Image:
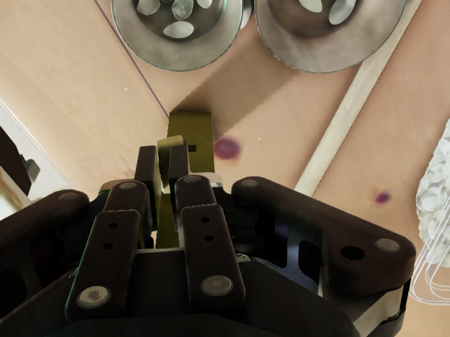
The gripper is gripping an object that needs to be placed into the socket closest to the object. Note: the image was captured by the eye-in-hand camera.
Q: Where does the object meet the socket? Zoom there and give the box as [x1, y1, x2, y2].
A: [130, 130, 230, 230]
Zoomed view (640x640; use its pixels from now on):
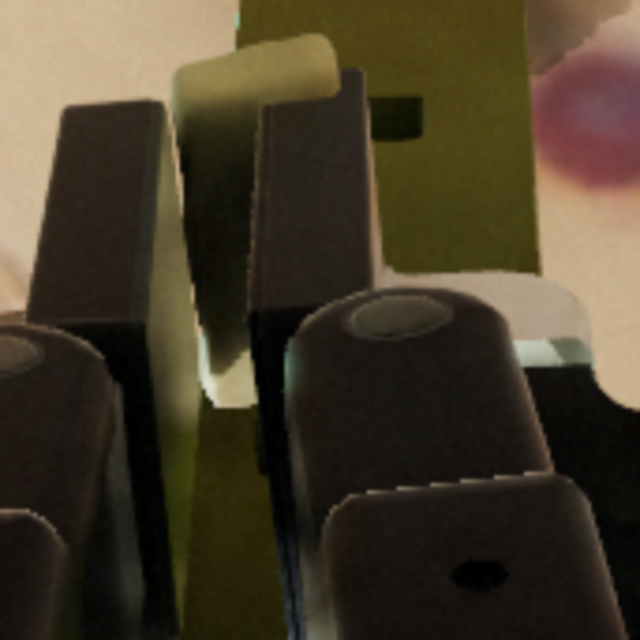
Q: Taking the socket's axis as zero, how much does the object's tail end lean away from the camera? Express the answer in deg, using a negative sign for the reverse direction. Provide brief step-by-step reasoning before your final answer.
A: If it were straight, the object would be seen about 52° from end-on
It's seen about 51° from end-on
Its tail end leans 52 - 51 = 1° toward the camera, so its leading end points away from the camera
=> -1
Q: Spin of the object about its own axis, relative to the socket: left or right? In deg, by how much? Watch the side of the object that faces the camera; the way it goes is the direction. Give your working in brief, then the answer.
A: Across its leading end, its midline runs from [203, 400] to [348, 382]
Matched to the socket, that would run from [202, 393] to [349, 389]
So it's rolled about 9° right
=> right, 9°
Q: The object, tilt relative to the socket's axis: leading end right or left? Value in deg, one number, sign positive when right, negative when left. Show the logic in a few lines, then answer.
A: Leading end at [276, 391]
20 mm back along its center line: [258, 152]
If it were straight, that would be at [262, 148]
The difference has a component of 4.3 px left
At about 15.43 px/mm, that's 4.3 / 15.43 = 0.3 mm
Its tail end leans asin(0.3 / 20) = 1° that way, so its leading end points right
=> 1
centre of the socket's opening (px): [338, 449]
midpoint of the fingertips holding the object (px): [231, 243]
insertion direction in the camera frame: [-0.02, 0.82, 0.57]
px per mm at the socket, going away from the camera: 8.9
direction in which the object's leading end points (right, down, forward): [-0.01, 0.81, 0.59]
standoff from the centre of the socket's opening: 5.3 mm
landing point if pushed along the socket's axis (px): [279, 451]
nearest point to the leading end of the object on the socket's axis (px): [335, 389]
